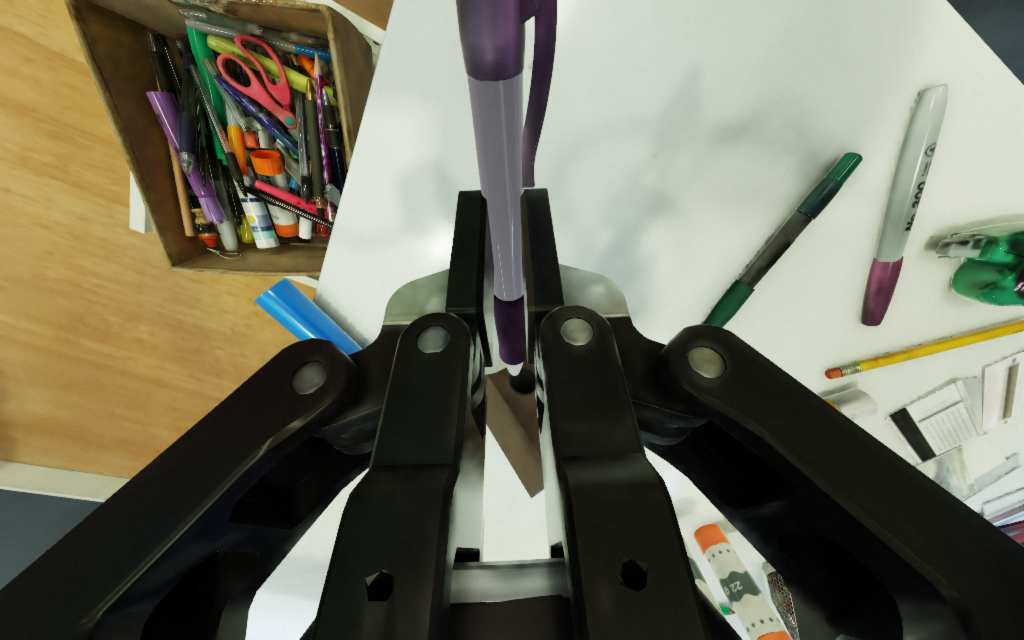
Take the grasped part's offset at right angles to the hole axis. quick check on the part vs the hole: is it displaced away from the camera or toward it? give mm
away from the camera, 1.7 mm
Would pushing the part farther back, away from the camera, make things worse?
Yes
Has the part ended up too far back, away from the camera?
Yes
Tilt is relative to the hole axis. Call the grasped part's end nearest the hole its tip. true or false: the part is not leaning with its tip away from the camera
false
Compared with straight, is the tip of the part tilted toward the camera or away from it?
The tip is tilted 3.6° away from the camera.
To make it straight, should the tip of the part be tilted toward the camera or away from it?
The tip should be tilted 3.6° toward the camera.
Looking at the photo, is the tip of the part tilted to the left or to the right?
To the right.
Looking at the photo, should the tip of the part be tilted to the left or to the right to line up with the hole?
To the left.
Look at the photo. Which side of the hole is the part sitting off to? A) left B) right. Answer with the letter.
A
